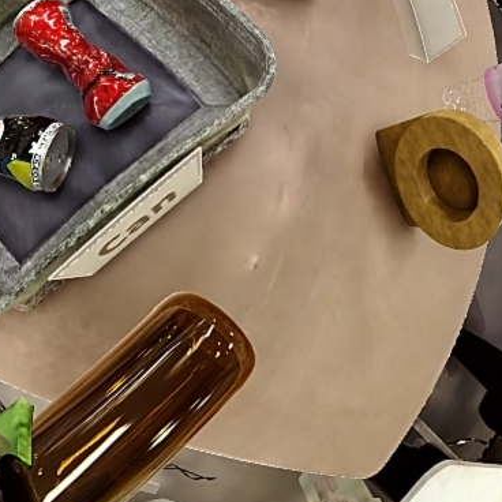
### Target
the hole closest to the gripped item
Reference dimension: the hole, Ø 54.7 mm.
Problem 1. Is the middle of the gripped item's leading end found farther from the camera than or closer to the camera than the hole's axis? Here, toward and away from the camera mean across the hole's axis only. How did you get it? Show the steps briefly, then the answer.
Leading end at (216, 329), hole at (446, 185)
Gap along the axis ≈ 200.3 mm
Pushed straight in, it lands at (430, 180)
Its miss has a component of 10.4 px farther from the camera
Scale that way ≈ 1.04 px/mm
Offset = 10.4 / 1.04 = 10.0 mm
Final answer: Farther

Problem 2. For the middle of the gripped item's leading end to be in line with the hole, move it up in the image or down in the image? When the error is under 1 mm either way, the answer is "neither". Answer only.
Down

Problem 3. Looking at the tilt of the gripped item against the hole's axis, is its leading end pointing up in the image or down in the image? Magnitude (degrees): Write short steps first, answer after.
Leading end at (216, 329)
50 mm back along its center line: (138, 407)
If it were straight, that would be at (120, 381)
The difference has a component of 31.1 px down in the image
At about 2.22 px/mm, that's 31.1 / 2.22 = 14.0 mm
Its back end leans asin(14.0 / 50) = 16° that way, so its leading end points up in the image
Final answer: 16 degrees up

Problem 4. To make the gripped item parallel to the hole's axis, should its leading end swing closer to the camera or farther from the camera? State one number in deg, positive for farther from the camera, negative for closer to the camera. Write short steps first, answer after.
If it were straight, the gripped item would be seen about 78° from end-on
It's seen about 70° from end-on
Its back end leans 78 - 70 = 8° closer to the camera, so its leading end points farther from the camera
Final answer: -8

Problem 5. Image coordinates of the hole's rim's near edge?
(469, 165)

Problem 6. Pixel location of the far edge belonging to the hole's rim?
(425, 203)

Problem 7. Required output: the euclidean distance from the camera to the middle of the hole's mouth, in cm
27.2 cm

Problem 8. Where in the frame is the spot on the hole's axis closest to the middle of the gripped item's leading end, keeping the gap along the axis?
(232, 347)

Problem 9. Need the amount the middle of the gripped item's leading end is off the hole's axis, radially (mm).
14.6
